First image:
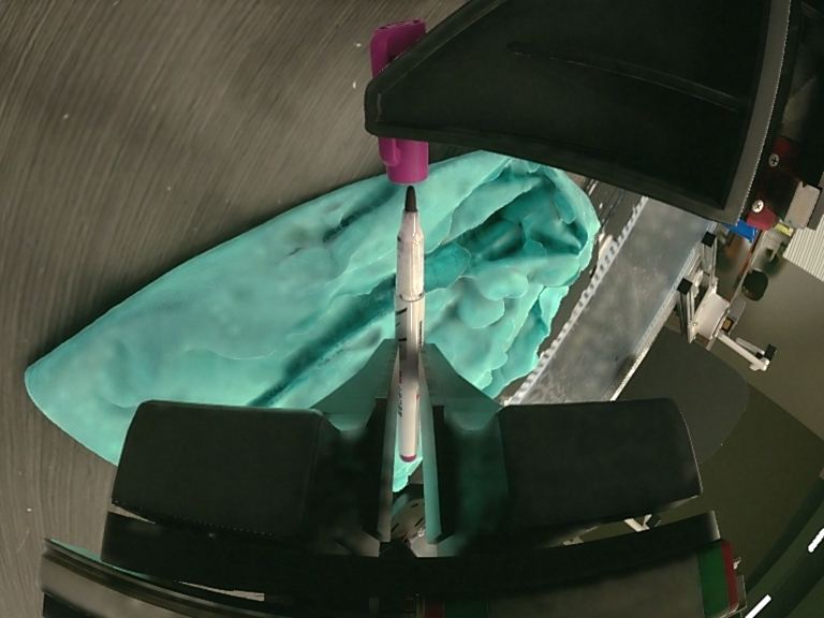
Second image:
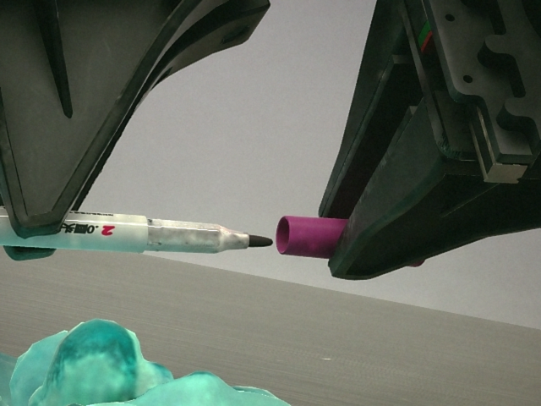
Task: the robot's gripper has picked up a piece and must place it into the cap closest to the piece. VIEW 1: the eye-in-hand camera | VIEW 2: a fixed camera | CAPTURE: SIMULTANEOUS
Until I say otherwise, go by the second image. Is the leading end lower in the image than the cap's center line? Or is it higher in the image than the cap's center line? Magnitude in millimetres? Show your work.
Leading end at (272, 242), cap at (282, 235)
Gap along the axis ≈ 3.5 mm
Pushed straight in, it lands at (284, 243)
Its miss has a component of 8.2 px down in the image
Scale that way ≈ 3.66 px/mm
Offset = 8.2 / 3.66 = 2.2 mm
Answer: 2.2 mm lower
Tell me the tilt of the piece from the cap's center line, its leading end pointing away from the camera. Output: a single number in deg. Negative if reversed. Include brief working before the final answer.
Leading end at (272, 242)
50 mm back along its center line: (94, 231)
If it were straight, that would be at (97, 228)
The difference has a component of 2.8 px farther from the camera
At about 1.09 px/mm, that's 2.8 / 1.09 = 2.6 mm
Its tail end leans asin(2.6 / 50) = 3° that way, so its leading end points closer to the camera
Answer: -3
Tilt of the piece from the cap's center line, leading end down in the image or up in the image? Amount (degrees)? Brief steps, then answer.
Leading end at (272, 242)
50 mm back along its center line: (94, 231)
If it were straight, that would be at (97, 228)
The difference has a component of 3.4 px down in the image
At about 3.78 px/mm, that's 3.4 / 3.78 = 0.9 mm
Its tail end leans asin(0.9 / 50) = 1° that way, so its leading end points up in the image
Answer: 1 degree up
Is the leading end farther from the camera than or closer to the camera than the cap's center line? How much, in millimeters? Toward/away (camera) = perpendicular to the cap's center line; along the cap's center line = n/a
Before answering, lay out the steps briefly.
The second image: leading end at (272, 242), cap at (282, 235)
The first image: leading end at (410, 185), cap at (407, 177)
Let g be the gap along the axis, d the offset away from the second image's camera, and s the offset downward in the second image
s ≈ 2.2 mm
In the second image it looks 2.5 mm out along the axis: 0.93 g + 0.37 d = 2.5
In the first image it looks 0.7 mm across the axis (right is positive): -0.9 d - 0.44 s = 0.7
Solving: g = 3.4 mm, d = -1.9 mm
Answer: 1.9 mm closer
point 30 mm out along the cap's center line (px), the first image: (412, 271)
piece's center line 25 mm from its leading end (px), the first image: (409, 262)
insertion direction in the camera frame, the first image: [-0.04, -0.78, -0.62]
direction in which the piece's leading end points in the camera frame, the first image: [0.01, -0.79, -0.62]
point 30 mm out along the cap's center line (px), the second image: (179, 226)
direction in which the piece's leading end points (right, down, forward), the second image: [0.95, 0.06, 0.31]
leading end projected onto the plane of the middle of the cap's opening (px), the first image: (410, 173)
